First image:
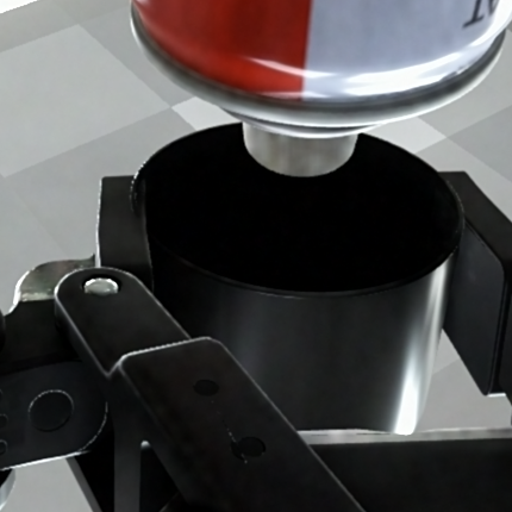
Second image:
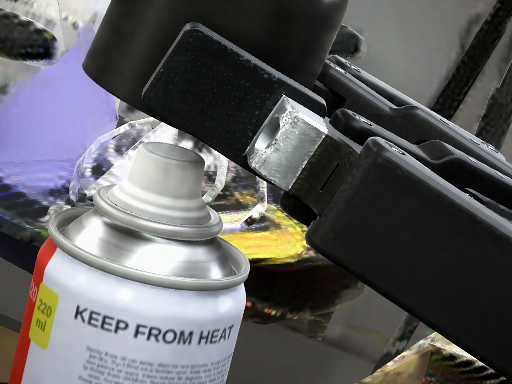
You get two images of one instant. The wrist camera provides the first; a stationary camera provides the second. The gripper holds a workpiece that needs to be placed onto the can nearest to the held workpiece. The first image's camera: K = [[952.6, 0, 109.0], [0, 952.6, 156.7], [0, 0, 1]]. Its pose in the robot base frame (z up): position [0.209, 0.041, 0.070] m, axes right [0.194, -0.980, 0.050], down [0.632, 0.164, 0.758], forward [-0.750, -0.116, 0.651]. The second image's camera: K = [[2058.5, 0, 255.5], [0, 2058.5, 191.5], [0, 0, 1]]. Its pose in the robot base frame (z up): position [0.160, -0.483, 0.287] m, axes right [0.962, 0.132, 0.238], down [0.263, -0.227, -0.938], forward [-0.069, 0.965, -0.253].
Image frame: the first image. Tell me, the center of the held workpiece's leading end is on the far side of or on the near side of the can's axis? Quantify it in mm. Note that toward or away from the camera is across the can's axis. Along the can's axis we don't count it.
0.0 mm

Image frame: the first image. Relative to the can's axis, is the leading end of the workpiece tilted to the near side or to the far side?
Far side

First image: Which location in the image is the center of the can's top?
[298, 143]

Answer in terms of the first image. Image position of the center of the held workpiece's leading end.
[293, 194]

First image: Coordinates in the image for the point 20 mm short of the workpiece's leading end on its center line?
[284, 292]

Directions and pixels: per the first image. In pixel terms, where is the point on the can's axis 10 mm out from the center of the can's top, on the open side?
[293, 191]

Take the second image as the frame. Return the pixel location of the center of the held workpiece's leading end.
[182, 109]

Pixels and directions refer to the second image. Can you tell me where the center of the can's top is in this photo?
[172, 151]

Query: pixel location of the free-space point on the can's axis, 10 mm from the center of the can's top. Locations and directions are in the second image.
[181, 112]

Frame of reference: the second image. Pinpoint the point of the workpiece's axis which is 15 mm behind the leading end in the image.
[208, 53]

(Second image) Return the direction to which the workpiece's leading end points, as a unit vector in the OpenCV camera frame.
[-0.41, 0.89, 0.20]

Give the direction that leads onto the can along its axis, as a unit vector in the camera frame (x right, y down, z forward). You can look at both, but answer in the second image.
[-0.24, 0.94, 0.25]

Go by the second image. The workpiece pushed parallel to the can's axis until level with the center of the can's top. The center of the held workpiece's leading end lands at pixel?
[172, 151]

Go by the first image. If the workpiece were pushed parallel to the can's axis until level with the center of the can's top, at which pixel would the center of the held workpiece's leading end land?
[298, 143]

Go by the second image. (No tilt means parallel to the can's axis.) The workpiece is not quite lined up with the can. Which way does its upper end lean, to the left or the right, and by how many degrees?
To the right, 11°

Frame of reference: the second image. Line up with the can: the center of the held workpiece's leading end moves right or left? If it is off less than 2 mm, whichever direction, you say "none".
none
